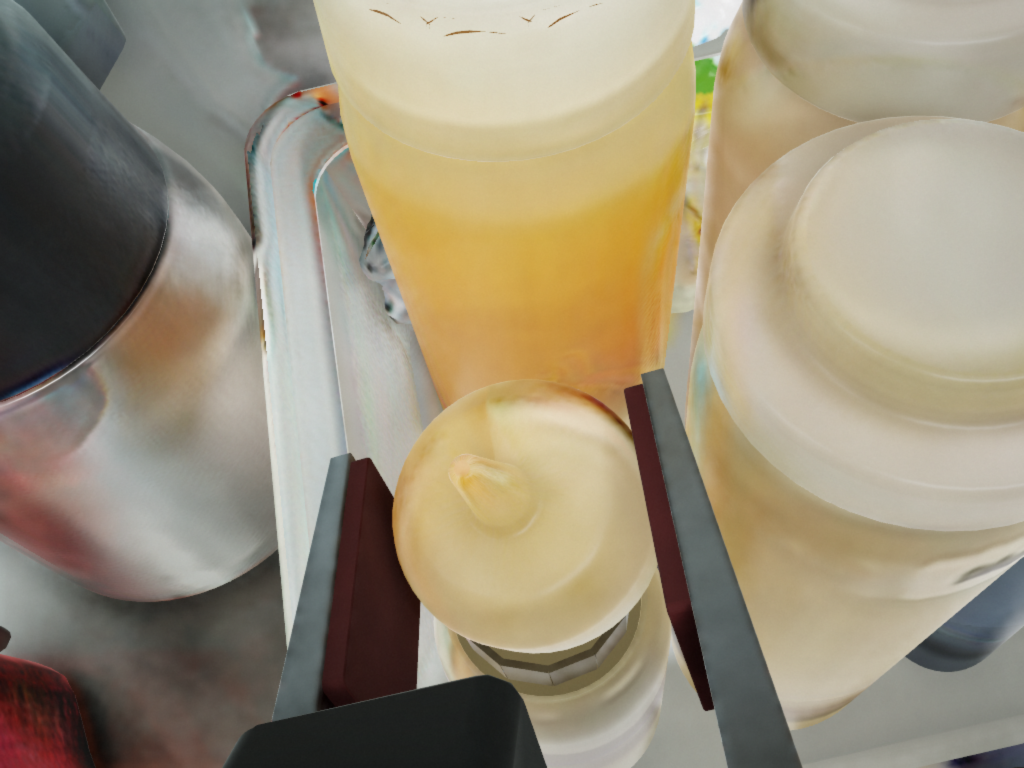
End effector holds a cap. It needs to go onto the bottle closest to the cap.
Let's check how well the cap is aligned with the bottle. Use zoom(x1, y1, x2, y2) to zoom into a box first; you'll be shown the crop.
zoom(280, 278, 770, 768)
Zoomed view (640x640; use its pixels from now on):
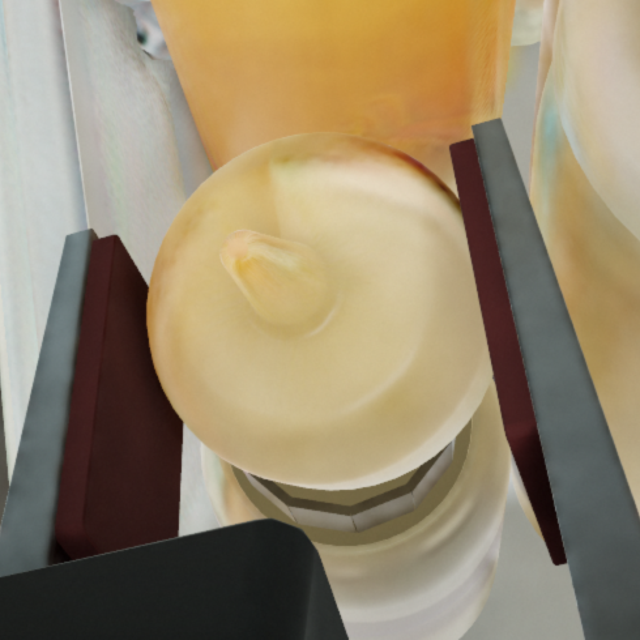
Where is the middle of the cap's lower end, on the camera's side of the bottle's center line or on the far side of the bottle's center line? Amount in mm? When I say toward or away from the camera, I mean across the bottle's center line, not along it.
camera's side, 1.4 mm
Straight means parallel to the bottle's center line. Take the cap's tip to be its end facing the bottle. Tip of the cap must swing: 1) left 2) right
1
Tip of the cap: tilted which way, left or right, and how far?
11° to the right
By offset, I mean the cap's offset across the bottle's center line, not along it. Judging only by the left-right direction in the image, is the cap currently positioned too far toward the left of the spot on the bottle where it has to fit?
No
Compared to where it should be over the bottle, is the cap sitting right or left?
right
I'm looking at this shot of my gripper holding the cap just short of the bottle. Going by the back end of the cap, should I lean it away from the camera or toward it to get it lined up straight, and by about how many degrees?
Away from the camera, 7°
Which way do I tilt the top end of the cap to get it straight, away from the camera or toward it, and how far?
Away from the camera, 7 degrees
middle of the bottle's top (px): (338, 392)
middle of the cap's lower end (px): (337, 318)
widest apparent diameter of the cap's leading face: 334 px
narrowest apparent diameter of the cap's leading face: 319 px
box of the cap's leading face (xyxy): [181, 159, 503, 489]
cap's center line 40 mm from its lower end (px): (241, 251)
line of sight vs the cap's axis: 17°
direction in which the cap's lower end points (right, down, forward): [0.26, 0.30, 0.92]
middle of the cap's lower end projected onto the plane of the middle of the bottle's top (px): (358, 396)
